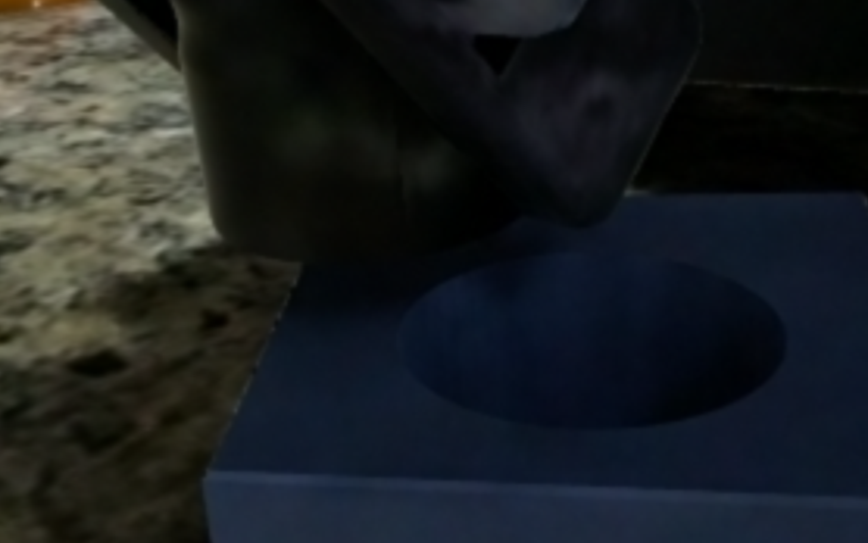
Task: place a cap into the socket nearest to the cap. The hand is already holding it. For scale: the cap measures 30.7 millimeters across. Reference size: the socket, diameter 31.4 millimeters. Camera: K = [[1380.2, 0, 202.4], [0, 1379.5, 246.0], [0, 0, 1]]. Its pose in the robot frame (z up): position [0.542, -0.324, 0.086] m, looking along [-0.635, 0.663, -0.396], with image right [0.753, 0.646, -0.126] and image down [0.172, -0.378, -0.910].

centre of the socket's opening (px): (584, 330)
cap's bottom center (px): (377, 185)
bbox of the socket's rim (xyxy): [396, 252, 787, 428]
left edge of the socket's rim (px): (396, 337)
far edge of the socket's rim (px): (569, 252)
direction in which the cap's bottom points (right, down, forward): [0.17, 0.89, 0.43]
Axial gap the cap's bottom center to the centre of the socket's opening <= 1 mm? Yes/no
no
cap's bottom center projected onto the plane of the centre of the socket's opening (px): (385, 284)
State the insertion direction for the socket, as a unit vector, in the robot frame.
[0.00, 0.00, -1.00]
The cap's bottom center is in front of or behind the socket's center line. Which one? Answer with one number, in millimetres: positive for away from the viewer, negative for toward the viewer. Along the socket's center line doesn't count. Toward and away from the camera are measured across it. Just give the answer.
11
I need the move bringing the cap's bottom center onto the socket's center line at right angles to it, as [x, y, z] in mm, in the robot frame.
[20.1, -0.1, 0.0]
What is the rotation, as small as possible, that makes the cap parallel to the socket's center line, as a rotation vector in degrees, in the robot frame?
[-3, 1, 0]
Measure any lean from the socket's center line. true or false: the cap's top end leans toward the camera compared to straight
true
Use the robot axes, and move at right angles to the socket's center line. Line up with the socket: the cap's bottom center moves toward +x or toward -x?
+x
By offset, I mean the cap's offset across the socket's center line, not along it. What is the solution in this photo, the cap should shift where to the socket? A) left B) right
B
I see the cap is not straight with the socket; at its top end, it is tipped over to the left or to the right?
It is tipped to the left.
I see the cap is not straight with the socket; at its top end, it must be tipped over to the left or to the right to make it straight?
It must be tipped to the right.
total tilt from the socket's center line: 4°
